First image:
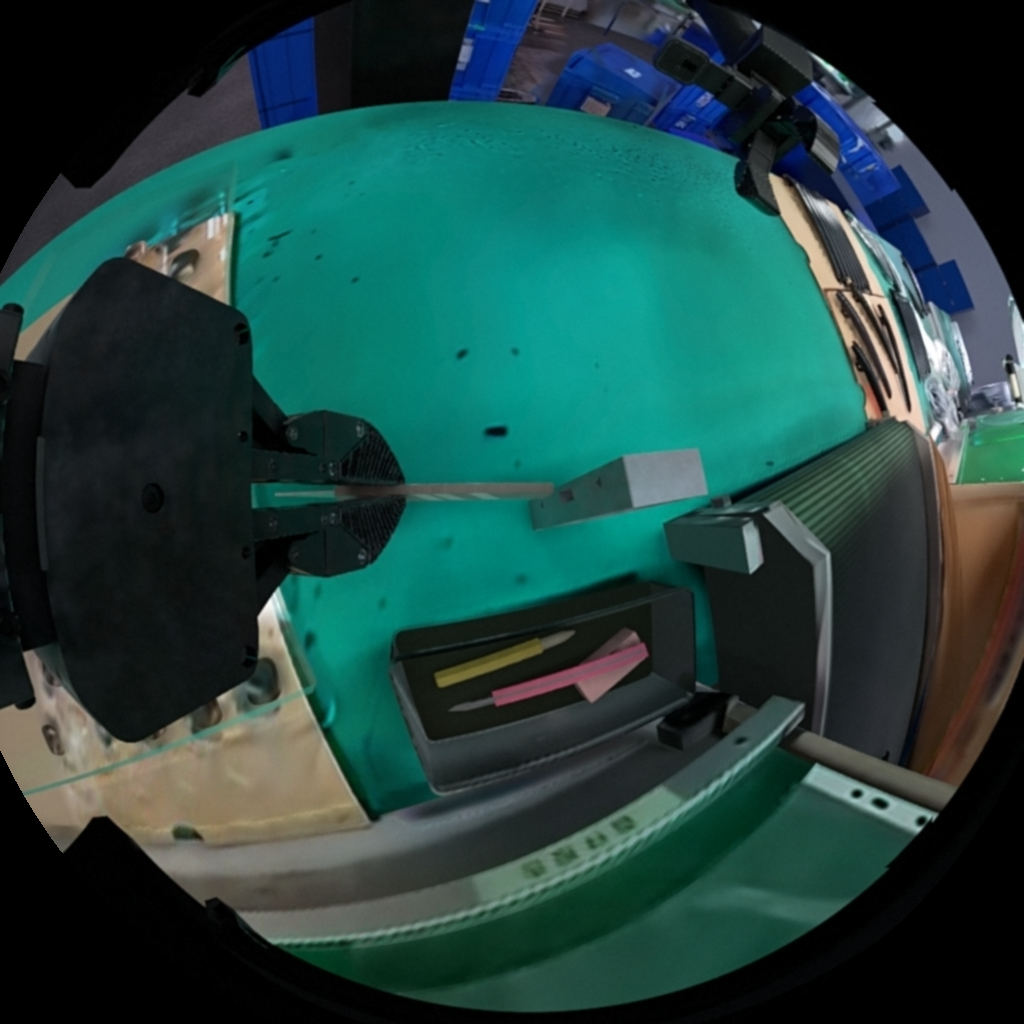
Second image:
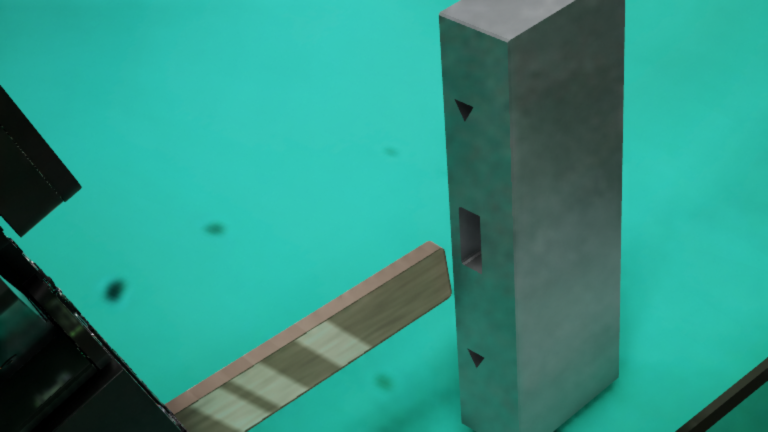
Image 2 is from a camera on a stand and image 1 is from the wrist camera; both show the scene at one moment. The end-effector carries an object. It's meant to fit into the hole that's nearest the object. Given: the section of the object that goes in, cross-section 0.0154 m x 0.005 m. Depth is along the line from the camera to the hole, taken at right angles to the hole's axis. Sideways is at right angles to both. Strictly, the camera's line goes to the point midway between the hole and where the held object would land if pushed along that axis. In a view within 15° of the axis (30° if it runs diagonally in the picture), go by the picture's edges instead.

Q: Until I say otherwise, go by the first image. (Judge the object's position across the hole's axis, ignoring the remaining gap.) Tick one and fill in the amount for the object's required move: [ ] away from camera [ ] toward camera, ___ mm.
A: Toward camera, 7.2 mm
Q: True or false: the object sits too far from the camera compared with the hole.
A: True
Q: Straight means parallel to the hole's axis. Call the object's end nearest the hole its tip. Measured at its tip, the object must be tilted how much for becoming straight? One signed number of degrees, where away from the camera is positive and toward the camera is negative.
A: +6°
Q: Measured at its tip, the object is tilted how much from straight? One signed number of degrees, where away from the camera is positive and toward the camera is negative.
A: -6°
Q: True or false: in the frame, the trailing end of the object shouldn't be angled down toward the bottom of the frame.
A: False
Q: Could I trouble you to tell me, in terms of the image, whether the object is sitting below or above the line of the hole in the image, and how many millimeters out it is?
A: Above, 3.8 mm
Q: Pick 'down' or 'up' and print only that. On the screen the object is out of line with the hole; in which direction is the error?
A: up
